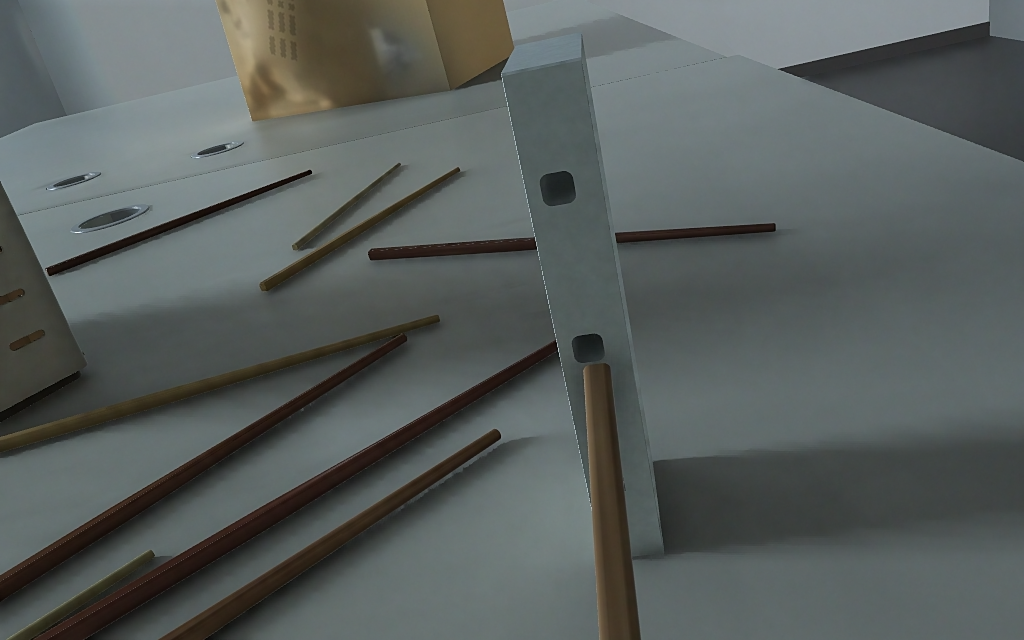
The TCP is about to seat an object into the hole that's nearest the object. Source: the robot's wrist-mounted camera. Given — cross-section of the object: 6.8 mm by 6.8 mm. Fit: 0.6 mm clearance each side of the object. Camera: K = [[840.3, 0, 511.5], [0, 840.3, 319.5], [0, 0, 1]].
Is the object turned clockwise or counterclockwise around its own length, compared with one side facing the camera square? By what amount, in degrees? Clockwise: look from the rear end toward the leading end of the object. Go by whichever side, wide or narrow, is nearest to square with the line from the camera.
Counterclockwise, 3°
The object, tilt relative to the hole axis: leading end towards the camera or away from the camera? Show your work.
If it were straight, the object would be seen about 29° from end-on
It's seen about 33° from end-on
Its rear end leans 33 - 29 = 4° away from the camera, so its leading end points towards the camera
Answer: Towards
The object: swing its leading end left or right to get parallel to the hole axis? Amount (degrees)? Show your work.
Leading end at [597, 373]
50 mm back along its center line: [609, 511]
If it were straight, that would be at [601, 497]
The difference has a component of 7.6 px right
At about 5.09 px/mm, that's 7.6 / 5.09 = 1.5 mm
Its rear end leans asin(1.5 / 50) = 2° that way, so its leading end points left
Answer: Right, 2°
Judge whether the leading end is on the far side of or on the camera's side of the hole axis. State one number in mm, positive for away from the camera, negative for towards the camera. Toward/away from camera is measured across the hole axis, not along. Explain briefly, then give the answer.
Leading end at [597, 373], hole at [588, 348]
Gap along the axis ≈ 5.9 mm
Pushed straight in, it lands at [597, 362]
Its miss has a component of 14.2 px away from the camera
Scale that way ≈ 3.46 px/mm
Offset = 14.2 / 3.46 = 4.1 mm
Answer: 4.1
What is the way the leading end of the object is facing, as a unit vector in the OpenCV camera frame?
[0.04, -0.49, 0.87]
